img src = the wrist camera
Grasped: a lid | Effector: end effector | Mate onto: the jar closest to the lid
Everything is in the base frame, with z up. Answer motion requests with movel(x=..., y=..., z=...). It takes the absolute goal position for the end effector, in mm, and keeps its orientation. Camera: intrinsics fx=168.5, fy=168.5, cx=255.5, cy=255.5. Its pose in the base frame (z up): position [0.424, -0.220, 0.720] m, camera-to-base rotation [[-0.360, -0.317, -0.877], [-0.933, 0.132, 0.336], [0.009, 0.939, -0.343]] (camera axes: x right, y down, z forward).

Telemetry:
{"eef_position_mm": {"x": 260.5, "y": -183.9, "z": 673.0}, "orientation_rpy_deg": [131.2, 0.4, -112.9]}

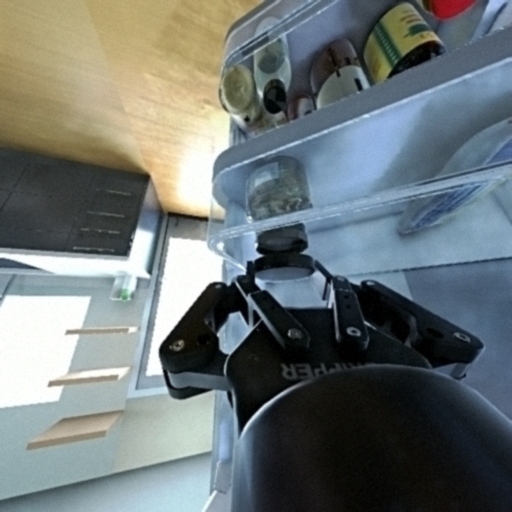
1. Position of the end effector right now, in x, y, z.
{"x": 260.5, "y": -183.9, "z": 673.0}
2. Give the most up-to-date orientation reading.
[131.2, 0.4, -112.9]
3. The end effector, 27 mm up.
movel(x=260.5, y=-183.9, z=700.0)
